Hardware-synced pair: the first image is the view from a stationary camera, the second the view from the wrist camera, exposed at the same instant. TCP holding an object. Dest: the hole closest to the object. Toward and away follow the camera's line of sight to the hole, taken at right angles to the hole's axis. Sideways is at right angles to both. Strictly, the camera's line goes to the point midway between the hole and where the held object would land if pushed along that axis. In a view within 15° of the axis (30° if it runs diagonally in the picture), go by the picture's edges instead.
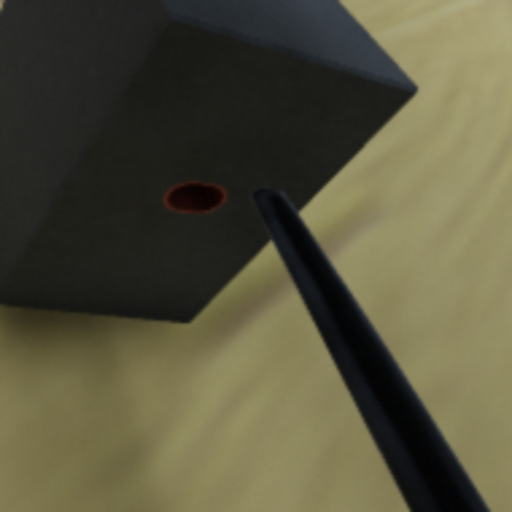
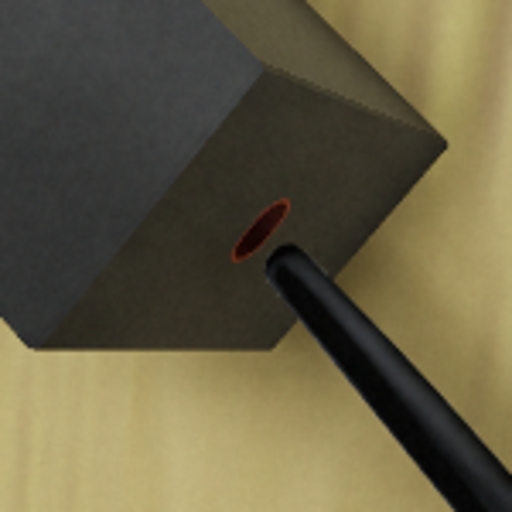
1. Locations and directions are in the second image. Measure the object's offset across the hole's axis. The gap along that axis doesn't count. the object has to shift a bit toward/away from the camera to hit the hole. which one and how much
away, 7.9 mm
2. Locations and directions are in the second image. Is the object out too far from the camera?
No
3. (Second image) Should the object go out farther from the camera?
Yes
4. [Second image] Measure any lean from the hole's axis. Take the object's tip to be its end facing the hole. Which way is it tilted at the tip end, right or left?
right
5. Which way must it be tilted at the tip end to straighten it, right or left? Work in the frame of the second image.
left
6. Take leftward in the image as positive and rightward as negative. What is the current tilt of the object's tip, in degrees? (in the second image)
-3°
